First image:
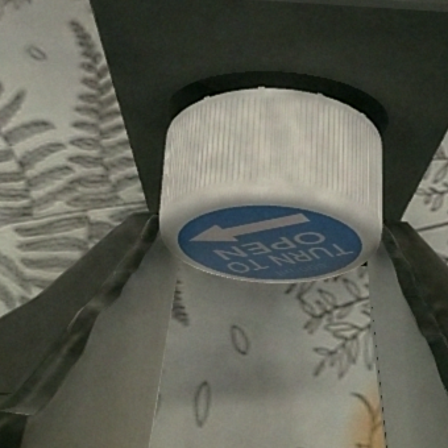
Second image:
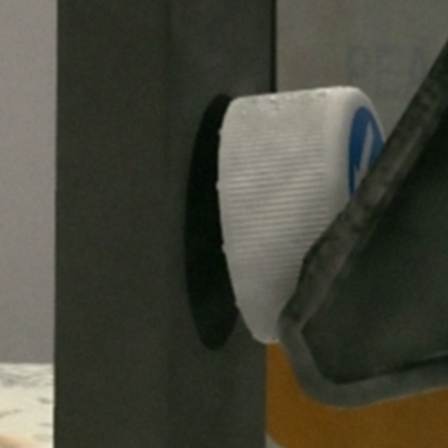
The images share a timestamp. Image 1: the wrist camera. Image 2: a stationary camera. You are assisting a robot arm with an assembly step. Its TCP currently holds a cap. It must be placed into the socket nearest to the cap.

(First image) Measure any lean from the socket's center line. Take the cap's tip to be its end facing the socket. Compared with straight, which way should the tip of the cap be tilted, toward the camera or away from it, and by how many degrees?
Toward the camera, 8°
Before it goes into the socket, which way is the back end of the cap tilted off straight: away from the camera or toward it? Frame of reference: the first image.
The back end is tilted 8° toward the camera.
